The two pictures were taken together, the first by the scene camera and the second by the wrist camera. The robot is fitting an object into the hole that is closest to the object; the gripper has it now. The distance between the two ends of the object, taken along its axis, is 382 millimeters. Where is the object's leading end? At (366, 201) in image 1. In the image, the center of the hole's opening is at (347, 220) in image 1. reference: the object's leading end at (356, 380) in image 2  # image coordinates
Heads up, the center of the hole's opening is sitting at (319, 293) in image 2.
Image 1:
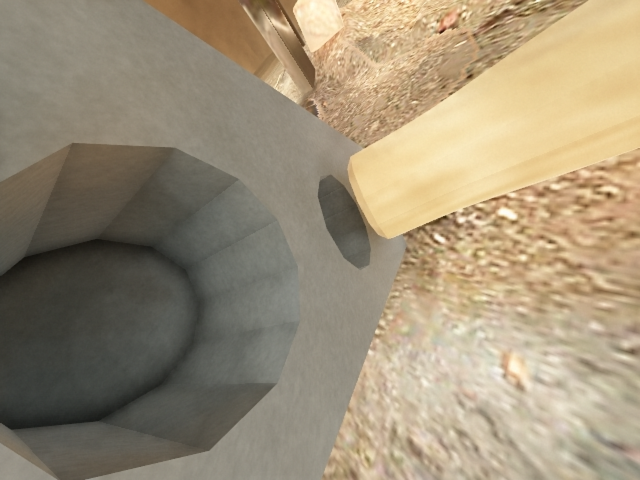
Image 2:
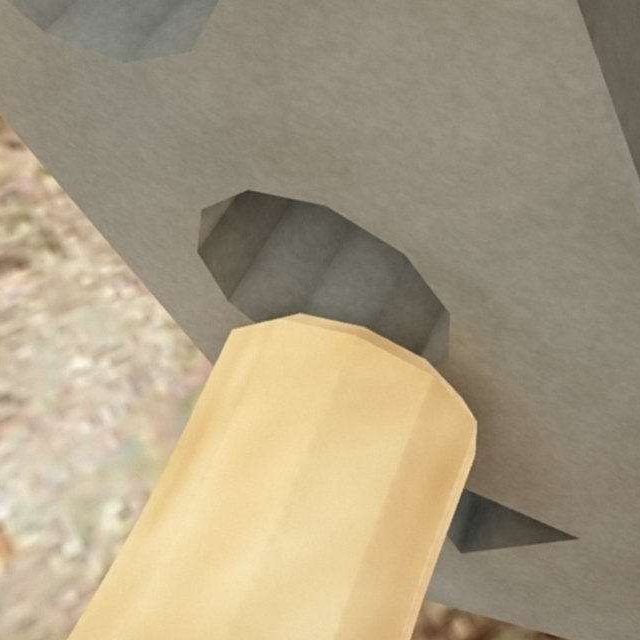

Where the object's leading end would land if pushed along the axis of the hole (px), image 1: (351, 208)
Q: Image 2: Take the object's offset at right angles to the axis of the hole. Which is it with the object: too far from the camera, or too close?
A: Too far from the camera, 3.7 mm.
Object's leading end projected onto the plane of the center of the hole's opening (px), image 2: (376, 341)
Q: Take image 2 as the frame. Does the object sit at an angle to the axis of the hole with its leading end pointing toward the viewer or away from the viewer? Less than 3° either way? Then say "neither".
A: neither
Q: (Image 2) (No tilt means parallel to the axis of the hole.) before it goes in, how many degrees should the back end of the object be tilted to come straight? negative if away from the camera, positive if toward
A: +2°
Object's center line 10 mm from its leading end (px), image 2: (325, 453)
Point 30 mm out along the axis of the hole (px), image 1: (443, 178)
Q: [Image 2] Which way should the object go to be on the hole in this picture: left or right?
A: left
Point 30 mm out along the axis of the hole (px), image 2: (194, 510)
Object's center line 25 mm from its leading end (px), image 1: (438, 165)
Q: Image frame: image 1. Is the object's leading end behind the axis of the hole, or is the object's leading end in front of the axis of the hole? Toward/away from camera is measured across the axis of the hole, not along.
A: Behind
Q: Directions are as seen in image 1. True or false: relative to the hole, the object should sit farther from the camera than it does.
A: False
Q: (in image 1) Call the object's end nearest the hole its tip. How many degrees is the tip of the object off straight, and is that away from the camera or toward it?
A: 4°, toward the camera
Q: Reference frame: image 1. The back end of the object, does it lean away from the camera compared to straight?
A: Yes
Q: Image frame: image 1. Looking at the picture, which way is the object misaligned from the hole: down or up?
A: Up
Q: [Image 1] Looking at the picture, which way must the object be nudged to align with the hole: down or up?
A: Down
